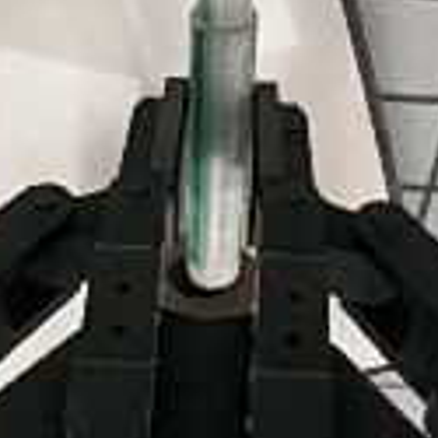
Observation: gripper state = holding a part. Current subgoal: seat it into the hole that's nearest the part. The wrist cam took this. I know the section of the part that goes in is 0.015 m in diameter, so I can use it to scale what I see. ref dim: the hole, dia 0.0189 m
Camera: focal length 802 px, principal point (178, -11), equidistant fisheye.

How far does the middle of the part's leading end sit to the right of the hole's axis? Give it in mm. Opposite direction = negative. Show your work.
Leading end at (212, 270), hole at (199, 276)
Gap along the axis ≈ 4.7 mm
Pushed straight in, it lands at (210, 281)
Its miss has a component of 12.2 px to the right
Scale that way ≈ 3.37 px/mm
Offset = 12.2 / 3.37 = 3.6 mm
=> 3.6
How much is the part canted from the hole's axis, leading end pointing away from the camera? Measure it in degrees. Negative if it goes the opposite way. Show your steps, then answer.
If it were straight, the part would be seen about 46° from end-on
It's seen about 39° from end-on
Its rear end leans 46 - 39 = 7° nearer to the camera, so its leading end points further from the camera
=> 7
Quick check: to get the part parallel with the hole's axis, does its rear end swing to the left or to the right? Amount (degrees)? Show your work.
Leading end at (212, 270)
50 mm back along its center line: (218, 144)
If it were straight, that would be at (235, 133)
The difference has a component of 14.2 px to the left
At about 3.93 px/mm, that's 14.2 / 3.93 = 3.6 mm
Its rear end leans asin(3.6 / 50) = 4° that way, so its leading end points to the right
=> right, 4°
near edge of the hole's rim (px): (195, 298)
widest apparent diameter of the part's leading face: 51 px
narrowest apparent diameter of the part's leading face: 39 px
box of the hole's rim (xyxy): [167, 254, 230, 299]
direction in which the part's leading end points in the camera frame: [0.00, 0.86, 0.51]
